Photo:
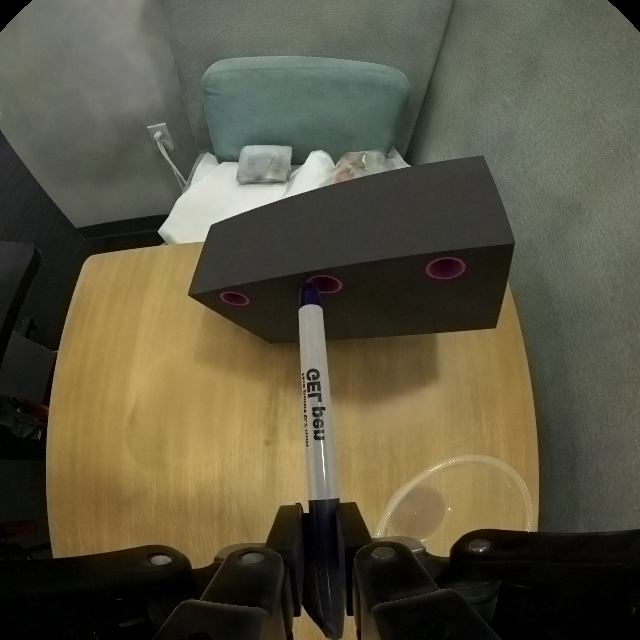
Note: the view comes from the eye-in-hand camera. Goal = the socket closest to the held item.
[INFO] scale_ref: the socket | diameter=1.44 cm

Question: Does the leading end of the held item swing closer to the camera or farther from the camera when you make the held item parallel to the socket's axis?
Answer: Closer

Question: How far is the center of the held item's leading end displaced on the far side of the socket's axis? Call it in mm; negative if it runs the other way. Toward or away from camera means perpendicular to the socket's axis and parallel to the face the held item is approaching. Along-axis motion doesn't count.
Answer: -0.7

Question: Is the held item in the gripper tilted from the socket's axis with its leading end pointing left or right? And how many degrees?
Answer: Left, 8°

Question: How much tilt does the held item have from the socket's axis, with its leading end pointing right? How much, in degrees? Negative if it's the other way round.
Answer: -8

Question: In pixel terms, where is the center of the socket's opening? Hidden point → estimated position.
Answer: (324, 284)

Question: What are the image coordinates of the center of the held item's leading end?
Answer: (308, 285)

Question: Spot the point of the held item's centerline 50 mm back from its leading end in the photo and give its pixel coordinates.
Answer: (315, 389)

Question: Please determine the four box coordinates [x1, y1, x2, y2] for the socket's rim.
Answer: [308, 276, 339, 291]

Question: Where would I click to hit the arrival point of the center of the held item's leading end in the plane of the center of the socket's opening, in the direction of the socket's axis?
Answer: (309, 282)
